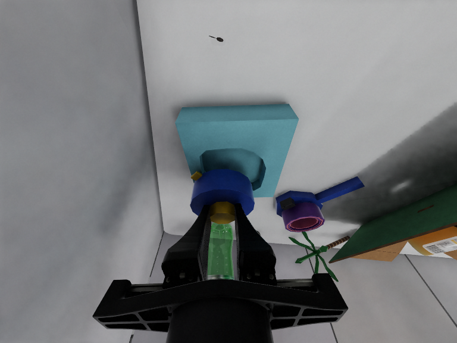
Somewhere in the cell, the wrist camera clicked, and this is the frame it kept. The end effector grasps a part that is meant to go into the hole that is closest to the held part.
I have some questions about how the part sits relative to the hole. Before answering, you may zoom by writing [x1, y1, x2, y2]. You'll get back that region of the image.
[160, 100, 330, 270]
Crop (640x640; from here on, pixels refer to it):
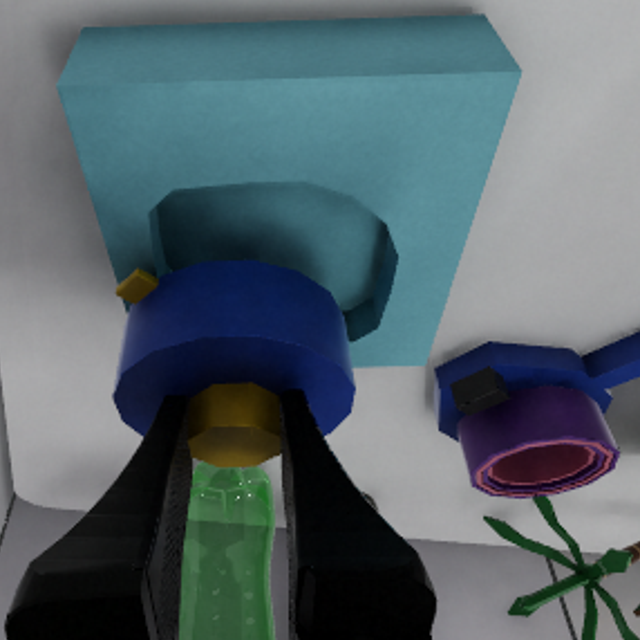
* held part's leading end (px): (235, 333)
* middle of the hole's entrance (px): (276, 276)
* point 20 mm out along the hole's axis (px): (278, 329)
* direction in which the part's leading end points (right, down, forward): [-0.02, -0.74, 0.67]
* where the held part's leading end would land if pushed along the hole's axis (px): (235, 325)

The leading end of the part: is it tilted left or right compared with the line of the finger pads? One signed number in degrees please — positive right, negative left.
0

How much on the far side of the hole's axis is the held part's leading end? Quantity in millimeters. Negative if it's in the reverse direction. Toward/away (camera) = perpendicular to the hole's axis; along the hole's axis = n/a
23.5

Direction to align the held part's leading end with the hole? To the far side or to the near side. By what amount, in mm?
23.5 mm to the near side
